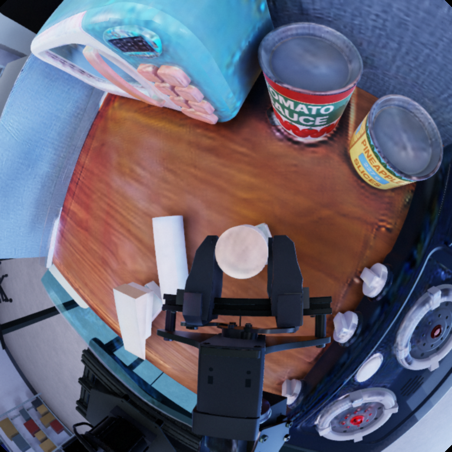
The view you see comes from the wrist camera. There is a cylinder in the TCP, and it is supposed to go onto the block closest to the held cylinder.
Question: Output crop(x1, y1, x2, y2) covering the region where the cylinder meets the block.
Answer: crop(180, 200, 300, 320)
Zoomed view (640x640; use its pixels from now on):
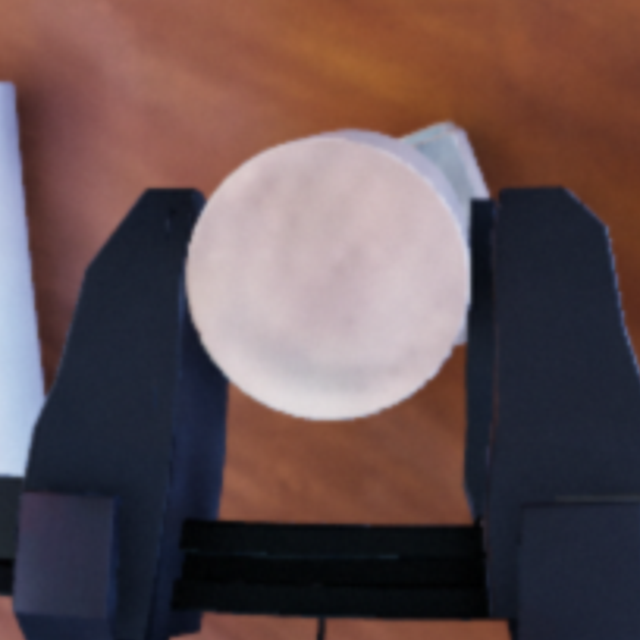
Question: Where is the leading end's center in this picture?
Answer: [351, 246]
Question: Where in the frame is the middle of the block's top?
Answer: [389, 262]
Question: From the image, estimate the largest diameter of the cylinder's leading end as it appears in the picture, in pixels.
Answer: 232
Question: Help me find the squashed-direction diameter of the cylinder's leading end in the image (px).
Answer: 228
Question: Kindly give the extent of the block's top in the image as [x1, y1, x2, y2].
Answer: [254, 127, 526, 390]
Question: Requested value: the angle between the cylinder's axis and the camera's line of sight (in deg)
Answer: 9
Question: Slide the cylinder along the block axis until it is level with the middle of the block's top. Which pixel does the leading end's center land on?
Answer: [376, 228]
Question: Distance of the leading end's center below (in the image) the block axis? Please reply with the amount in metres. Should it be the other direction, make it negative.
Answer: -0.005
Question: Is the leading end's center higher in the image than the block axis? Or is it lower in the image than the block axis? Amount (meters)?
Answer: 0.005 m higher
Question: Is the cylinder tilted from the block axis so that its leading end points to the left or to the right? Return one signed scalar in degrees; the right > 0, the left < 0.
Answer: -6
